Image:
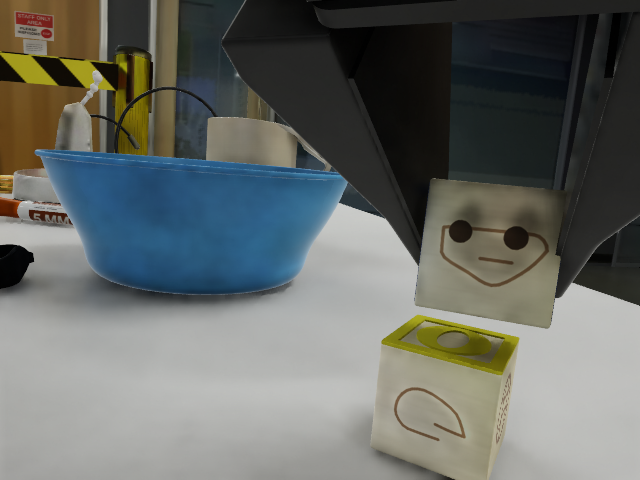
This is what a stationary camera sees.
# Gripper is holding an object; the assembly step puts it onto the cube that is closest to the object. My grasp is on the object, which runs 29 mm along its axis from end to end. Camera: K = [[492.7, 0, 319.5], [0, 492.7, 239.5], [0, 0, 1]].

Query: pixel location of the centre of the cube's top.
[453, 338]
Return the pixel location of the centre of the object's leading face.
[480, 305]
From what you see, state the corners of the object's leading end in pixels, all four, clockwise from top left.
[428, 287], [538, 305], [550, 330], [412, 306]
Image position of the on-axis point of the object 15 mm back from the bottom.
[488, 245]
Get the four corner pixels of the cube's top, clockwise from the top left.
[379, 340], [417, 313], [520, 337], [502, 372]
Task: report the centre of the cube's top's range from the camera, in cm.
13.6 cm
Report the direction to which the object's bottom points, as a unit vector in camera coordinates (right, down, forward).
[-0.11, 0.99, 0.09]
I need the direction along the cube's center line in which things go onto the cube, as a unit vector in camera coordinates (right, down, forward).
[-0.08, 0.98, 0.15]
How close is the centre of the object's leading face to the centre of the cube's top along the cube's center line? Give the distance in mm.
11 mm
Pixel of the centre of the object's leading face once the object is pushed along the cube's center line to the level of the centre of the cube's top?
[474, 347]
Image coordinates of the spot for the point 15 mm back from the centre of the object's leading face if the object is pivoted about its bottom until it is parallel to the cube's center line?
[488, 246]
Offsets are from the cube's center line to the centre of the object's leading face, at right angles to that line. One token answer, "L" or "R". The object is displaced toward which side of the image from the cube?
R
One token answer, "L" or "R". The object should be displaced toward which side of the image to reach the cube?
L
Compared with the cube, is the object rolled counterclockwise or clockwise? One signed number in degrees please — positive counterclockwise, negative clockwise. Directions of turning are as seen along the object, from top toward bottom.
10
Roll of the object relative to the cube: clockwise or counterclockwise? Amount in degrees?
10° counterclockwise
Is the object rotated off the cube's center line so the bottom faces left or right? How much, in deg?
0°
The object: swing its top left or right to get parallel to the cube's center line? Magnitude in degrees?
0°
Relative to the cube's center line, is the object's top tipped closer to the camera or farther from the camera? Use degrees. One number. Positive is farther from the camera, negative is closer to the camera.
4
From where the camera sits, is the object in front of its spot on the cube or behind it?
in front
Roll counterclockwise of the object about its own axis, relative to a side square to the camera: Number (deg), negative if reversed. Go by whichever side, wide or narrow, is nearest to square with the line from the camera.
0
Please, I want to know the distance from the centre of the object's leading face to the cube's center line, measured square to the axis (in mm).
7
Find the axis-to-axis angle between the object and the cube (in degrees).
4
